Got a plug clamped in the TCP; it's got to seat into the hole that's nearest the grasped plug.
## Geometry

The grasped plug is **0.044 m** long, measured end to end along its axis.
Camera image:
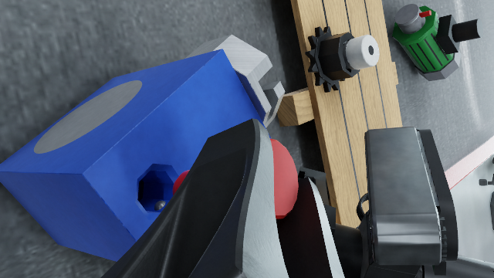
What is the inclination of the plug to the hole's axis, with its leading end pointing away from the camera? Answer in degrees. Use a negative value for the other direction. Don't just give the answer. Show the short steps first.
Leading end at (184, 192)
30 mm back along its center line: (244, 182)
If it were straight, that would be at (239, 195)
The difference has a component of 5.1 px away from the camera
At about 2.07 px/mm, that's 5.1 / 2.07 = 2.5 mm
Its tail end leans asin(2.5 / 30) = 5° that way, so its leading end points towards the camera
=> -5

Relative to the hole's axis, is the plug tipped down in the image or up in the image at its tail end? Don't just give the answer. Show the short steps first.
Leading end at (184, 192)
30 mm back along its center line: (244, 182)
If it were straight, that would be at (239, 195)
The difference has a component of 12.7 px up in the image
At about 2.97 px/mm, that's 12.7 / 2.97 = 4.3 mm
Its tail end leans asin(4.3 / 30) = 8° that way, so its leading end points down in the image
=> Up

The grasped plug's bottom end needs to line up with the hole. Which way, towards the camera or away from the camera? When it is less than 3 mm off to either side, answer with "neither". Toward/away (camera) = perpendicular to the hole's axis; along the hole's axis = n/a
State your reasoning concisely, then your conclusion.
Leading end at (184, 192), hole at (160, 191)
Gap along the axis ≈ 12.6 mm
Pushed straight in, it lands at (164, 191)
Its miss has a component of 4.6 px away from the camera
Scale that way ≈ 2.07 px/mm
Offset = 4.6 / 2.07 = 2.2 mm
=> neither

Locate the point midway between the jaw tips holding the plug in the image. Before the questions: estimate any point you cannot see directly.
(263, 164)

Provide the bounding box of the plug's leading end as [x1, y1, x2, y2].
[170, 174, 196, 209]

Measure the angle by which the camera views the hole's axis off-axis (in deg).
35°

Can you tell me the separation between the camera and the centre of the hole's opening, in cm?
18.1 cm

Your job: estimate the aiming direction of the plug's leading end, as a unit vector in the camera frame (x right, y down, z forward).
[-0.77, 0.18, 0.61]
